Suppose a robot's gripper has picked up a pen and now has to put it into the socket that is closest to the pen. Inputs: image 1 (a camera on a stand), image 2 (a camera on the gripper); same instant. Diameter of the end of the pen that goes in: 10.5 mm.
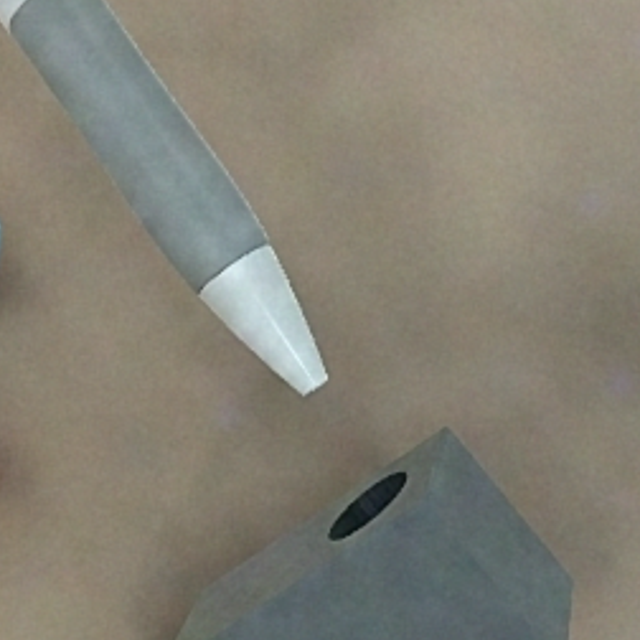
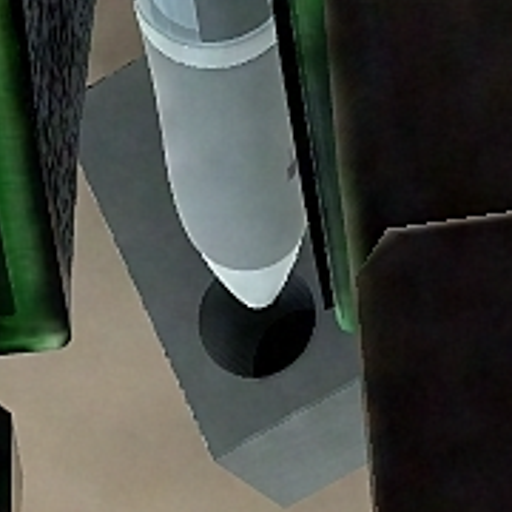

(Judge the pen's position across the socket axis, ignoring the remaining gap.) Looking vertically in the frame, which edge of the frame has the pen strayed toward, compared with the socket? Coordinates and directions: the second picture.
The bottom edge
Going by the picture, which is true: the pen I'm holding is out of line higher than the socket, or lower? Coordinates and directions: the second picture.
lower
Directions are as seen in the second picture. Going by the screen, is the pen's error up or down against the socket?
The error is down on the screen.
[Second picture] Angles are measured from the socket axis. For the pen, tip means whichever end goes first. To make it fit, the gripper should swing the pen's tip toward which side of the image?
Right
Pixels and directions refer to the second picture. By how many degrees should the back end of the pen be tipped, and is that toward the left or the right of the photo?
13°, toward the left.
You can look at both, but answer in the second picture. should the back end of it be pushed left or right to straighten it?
left
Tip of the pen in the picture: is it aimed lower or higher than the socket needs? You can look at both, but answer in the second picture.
lower
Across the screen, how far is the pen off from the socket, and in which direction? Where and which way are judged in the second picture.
4 mm to the right
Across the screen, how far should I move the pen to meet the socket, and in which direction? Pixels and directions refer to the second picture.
4 mm to the left
